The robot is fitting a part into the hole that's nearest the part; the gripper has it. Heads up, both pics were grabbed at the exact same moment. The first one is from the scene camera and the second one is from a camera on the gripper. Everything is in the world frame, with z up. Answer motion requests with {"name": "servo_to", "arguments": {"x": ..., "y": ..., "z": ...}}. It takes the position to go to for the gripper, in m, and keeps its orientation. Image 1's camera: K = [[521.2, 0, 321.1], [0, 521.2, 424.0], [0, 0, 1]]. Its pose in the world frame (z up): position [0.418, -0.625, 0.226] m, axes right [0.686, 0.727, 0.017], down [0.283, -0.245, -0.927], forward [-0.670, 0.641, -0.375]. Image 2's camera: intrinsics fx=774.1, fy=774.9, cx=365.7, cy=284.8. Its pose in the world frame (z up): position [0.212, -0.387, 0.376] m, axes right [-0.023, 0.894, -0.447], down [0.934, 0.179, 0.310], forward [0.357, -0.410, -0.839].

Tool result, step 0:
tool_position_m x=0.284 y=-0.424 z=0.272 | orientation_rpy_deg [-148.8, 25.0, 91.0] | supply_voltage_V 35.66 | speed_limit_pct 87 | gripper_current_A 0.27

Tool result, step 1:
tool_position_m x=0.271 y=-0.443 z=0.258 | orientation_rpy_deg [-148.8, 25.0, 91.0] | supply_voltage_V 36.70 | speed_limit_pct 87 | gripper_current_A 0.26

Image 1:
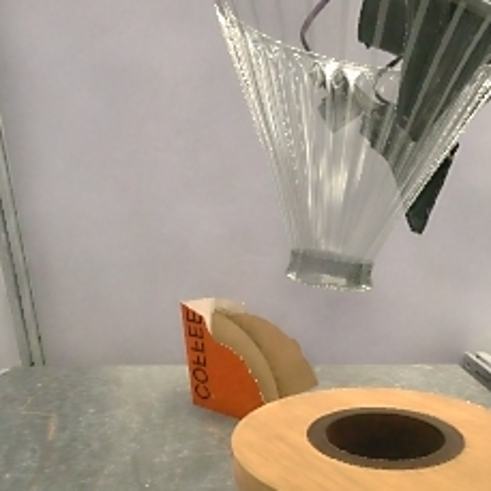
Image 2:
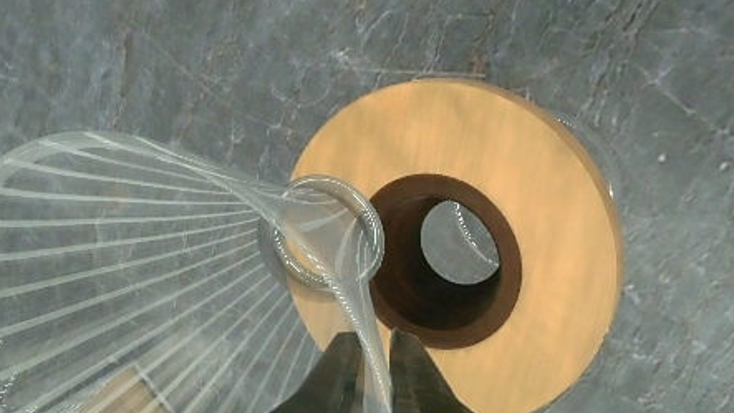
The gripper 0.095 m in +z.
{"name": "servo_to", "arguments": {"x": 0.271, "y": -0.443, "z": 0.353}}

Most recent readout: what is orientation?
[-148.8, 25.0, 91.0]
